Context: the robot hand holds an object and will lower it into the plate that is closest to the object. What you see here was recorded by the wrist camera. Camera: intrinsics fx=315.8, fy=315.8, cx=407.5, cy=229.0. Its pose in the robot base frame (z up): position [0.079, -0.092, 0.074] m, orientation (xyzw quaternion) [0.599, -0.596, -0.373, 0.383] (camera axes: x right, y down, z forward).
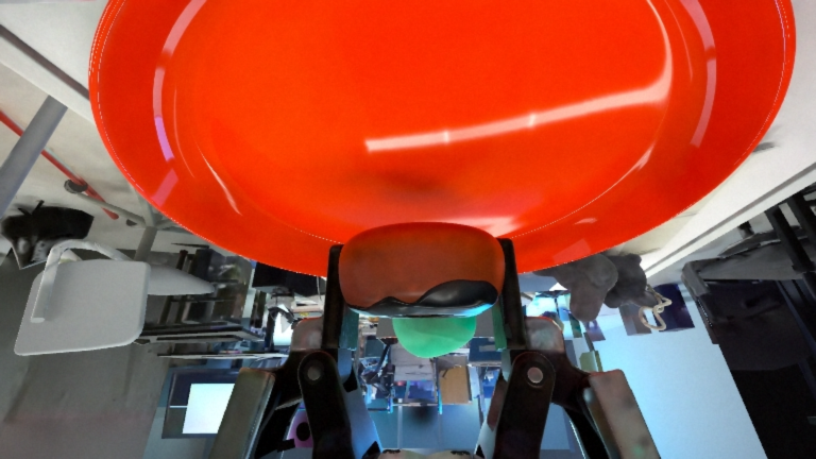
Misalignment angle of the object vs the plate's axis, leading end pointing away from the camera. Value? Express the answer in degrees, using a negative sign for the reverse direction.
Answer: -9
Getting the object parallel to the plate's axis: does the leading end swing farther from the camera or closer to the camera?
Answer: farther
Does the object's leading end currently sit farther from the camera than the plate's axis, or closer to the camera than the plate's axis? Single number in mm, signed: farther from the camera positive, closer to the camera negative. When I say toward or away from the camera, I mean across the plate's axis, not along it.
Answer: 8.4
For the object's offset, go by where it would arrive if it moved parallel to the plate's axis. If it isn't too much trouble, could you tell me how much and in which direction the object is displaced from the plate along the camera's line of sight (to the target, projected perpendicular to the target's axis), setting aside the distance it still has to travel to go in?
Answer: 8.4 mm away from the camera
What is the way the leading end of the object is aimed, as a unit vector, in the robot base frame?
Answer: [0.15, 0.00, -0.99]
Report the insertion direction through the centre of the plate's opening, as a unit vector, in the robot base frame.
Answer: [0.00, 0.00, -1.00]
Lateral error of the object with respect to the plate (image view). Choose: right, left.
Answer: Left
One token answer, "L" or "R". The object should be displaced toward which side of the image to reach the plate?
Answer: R
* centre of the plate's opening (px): (424, 217)
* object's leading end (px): (420, 241)
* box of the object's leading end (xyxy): [348, 218, 493, 256]
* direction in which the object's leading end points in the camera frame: [-0.01, -0.96, 0.28]
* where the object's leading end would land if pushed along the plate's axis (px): (419, 227)
